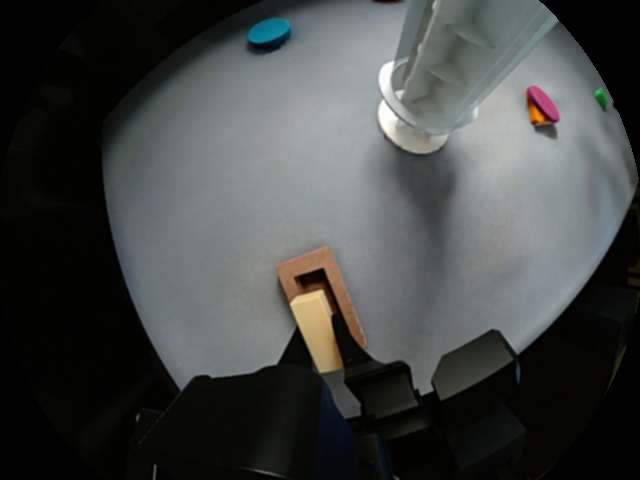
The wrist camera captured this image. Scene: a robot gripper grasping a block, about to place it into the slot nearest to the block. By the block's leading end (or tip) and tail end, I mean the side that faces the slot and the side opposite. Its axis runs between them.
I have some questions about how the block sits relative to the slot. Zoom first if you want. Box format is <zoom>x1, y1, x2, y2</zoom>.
<zoom>210, 240, 380, 410</zoom>
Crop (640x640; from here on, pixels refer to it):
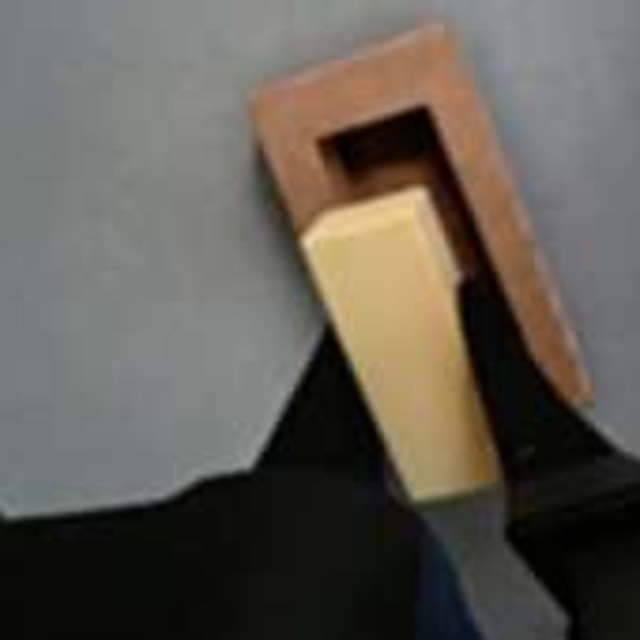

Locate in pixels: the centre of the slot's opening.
(425, 255)

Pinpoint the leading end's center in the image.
(425, 328)

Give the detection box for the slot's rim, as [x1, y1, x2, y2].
[316, 107, 530, 384]

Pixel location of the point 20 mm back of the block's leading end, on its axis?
(416, 366)

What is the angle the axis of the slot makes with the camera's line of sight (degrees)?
19 degrees

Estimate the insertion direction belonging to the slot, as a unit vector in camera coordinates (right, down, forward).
[0.10, -0.02, 0.99]

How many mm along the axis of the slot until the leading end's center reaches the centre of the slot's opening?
Can't tell exactly from this far: about 0 to 15 mm. A closer look would help.

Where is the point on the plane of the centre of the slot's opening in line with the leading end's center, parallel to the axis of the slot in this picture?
(430, 310)

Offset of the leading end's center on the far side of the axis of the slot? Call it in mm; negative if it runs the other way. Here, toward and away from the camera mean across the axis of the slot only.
12

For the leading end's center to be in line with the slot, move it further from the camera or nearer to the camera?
nearer

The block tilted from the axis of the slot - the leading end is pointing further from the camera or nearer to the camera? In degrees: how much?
further, 2 degrees

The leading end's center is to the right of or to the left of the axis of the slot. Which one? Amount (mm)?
right, 4 mm

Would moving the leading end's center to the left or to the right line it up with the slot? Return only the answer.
left

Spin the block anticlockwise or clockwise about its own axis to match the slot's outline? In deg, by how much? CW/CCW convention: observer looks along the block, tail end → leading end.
anticlockwise, 1 degree
